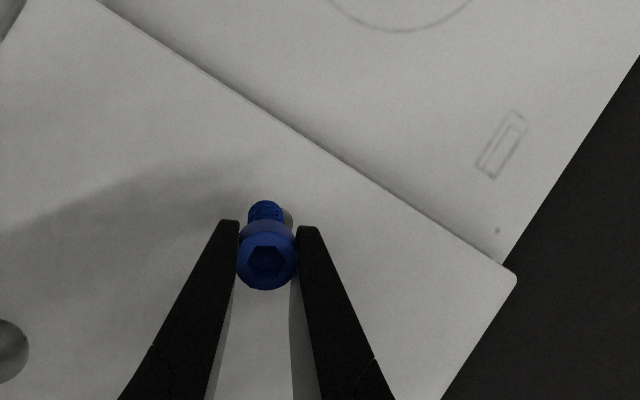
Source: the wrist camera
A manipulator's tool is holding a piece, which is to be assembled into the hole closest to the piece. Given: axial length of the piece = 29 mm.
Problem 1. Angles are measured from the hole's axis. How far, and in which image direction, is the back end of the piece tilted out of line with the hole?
15° to the left

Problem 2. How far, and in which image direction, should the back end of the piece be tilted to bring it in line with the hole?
15° to the right

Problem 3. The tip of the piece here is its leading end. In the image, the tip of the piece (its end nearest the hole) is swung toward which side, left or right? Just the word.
right

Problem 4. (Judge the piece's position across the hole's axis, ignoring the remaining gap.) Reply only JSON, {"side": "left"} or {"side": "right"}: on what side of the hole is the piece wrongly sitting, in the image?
{"side": "left"}

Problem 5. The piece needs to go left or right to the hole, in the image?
Right

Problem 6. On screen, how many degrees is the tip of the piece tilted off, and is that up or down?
2°, up

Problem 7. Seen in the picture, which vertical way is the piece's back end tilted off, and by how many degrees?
Down, 2°

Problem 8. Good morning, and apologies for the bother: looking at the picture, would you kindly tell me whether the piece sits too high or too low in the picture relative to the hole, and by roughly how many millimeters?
Too high, by 5.8 mm

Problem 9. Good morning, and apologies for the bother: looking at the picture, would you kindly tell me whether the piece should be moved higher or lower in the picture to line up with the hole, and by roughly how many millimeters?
Lower, by 5.8 mm
